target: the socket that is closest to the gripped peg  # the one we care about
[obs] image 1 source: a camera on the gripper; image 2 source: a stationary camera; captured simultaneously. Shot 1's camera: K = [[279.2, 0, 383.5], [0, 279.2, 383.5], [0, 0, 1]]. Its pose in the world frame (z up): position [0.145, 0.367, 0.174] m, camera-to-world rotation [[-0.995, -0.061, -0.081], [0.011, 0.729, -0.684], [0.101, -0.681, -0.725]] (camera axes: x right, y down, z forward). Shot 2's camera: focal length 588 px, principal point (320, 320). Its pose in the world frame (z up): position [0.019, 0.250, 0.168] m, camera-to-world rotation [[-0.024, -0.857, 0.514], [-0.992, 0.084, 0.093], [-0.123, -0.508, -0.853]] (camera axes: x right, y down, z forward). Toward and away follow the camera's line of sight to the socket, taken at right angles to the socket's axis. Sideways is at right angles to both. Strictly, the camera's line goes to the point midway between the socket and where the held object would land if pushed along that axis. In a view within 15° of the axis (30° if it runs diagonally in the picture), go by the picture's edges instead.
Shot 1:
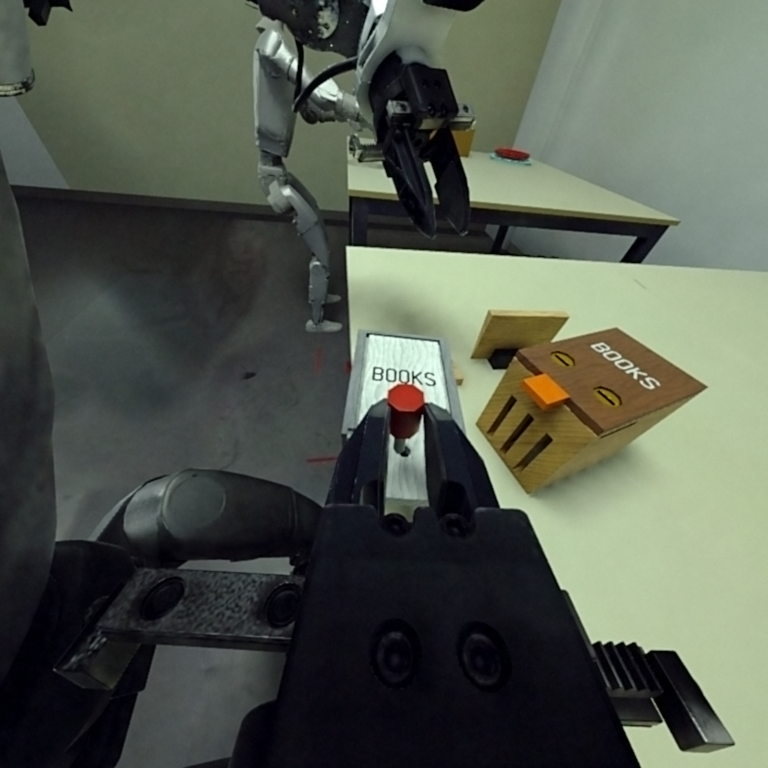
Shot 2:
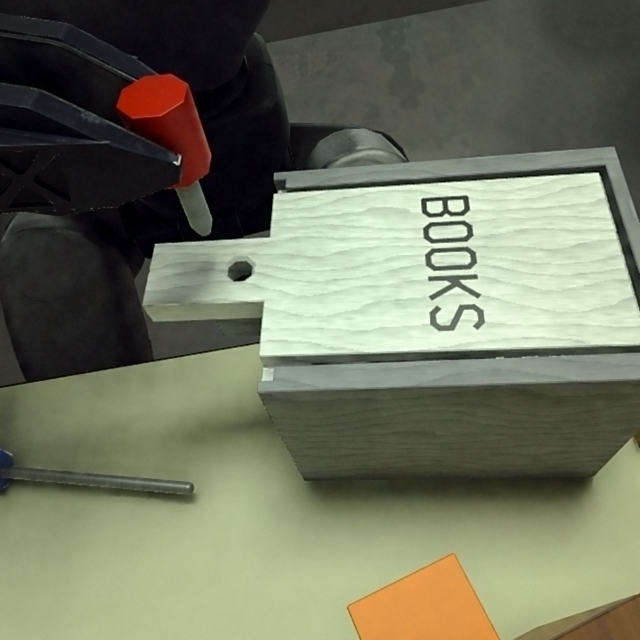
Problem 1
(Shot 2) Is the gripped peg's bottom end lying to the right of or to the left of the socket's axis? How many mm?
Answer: left, 4.6 mm
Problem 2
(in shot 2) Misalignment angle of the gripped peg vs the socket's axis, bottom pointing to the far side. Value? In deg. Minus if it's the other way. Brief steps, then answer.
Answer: If it were straight, the gripped peg would be seen about 43° from end-on
It's seen about 46° from end-on
Its tail end leans 46 - 43 = 3° to the far side, so its bottom points to the near side
Answer: -3
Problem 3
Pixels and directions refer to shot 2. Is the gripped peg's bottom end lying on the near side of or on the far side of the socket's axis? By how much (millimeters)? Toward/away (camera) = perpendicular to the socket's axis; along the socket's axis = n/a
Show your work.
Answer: Shot 2: bottom at (205, 232), socket at (239, 269)
Shot 1: bottom at (398, 451), socket at (404, 450)
Let g be the gap along the axis, d the offset away from shot 2's camera, and s the offset to the right in shot 2
s ≈ -4.6 mm
In shot 2 it looks 12.8 mm out along the axis: 0.62 g + 0.78 d + 0.02 s = 12.8
In shot 1 it looks -1.7 mm out along the axis: 0.52 g - 0.55 d + 0.65 s = -1.7
Solving: g = 10.8 mm, d = 7.9 mm
Answer: far side, 7.9 mm
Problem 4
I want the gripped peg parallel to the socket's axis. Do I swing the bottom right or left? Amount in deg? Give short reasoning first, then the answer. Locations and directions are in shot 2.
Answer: Bottom at (205, 232)
30 mm back along its center line: (171, 144)
If it were straight, that would be at (167, 149)
The difference has a component of 5.4 px right
At about 4.34 px/mm, that's 5.4 / 4.34 = 1.2 mm
Its tail end leans asin(1.2 / 30) = 2° that way, so its bottom points left
Answer: right, 2°
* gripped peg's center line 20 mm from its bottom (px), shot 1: (401, 429)
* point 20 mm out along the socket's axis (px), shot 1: (411, 430)
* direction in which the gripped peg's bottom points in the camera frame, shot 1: [-0.04, 0.70, 0.72]
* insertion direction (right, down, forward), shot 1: [-0.10, 0.68, 0.72]
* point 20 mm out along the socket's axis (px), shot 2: (220, 223)
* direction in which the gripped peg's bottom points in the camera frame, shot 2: [0.11, 0.56, 0.82]
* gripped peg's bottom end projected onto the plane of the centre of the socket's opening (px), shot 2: (216, 255)
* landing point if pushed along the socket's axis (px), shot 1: (395, 461)
